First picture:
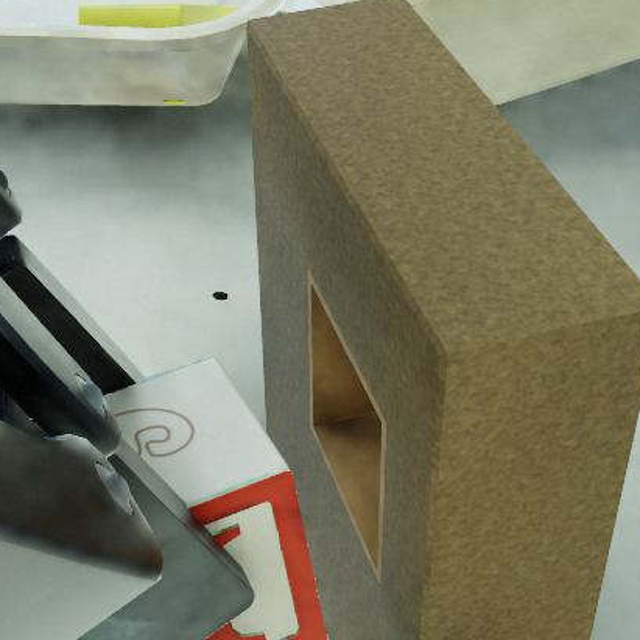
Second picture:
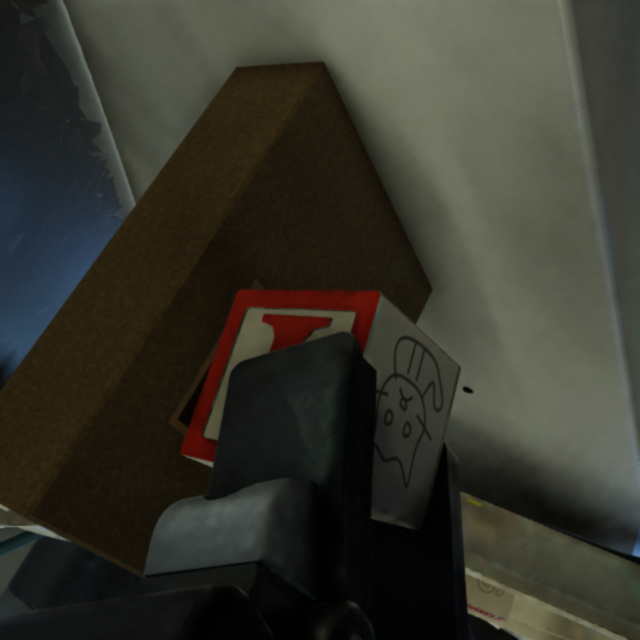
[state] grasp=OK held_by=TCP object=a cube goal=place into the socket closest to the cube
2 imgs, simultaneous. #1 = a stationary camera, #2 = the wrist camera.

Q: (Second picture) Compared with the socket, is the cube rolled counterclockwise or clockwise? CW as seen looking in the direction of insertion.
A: Counterclockwise

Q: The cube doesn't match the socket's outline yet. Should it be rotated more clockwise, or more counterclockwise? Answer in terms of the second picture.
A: It should be rotated more clockwise.

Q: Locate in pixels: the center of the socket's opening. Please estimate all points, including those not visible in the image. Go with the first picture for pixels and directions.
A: [343, 425]

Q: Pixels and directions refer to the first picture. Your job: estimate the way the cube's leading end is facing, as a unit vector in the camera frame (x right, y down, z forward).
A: [0.93, -0.32, 0.19]

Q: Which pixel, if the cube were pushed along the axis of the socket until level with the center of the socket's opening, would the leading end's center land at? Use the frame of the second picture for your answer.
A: [201, 380]

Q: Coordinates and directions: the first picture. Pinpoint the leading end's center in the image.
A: [270, 492]

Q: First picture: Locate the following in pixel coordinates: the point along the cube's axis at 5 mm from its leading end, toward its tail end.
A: [236, 505]

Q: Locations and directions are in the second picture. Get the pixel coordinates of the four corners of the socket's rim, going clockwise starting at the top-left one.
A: [255, 288], [317, 367], [255, 484], [177, 419]

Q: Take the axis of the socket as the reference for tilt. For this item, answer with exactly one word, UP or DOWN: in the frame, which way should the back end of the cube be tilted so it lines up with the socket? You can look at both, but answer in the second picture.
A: DOWN

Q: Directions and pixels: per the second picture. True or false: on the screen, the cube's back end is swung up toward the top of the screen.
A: True

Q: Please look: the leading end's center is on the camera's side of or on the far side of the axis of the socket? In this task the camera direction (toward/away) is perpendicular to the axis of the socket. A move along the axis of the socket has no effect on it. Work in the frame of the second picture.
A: Camera's side

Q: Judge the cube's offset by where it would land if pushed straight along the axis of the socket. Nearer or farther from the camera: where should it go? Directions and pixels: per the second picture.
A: farther

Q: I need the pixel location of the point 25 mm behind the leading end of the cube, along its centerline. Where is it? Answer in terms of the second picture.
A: [379, 415]

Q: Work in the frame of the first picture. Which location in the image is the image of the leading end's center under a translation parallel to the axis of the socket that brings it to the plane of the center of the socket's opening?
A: [379, 466]

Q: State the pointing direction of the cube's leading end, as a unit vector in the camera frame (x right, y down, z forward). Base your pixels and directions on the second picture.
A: [-0.79, -0.03, 0.61]

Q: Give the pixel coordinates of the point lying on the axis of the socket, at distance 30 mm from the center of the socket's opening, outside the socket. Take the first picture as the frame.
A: [148, 470]

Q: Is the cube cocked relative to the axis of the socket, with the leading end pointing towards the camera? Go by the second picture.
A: No

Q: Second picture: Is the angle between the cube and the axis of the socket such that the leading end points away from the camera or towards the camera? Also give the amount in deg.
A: Away, 4°

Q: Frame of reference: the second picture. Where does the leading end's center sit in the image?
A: [262, 398]

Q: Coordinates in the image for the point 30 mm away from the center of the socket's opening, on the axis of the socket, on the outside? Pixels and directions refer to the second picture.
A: [374, 424]

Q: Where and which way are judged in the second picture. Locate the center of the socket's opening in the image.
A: [255, 390]
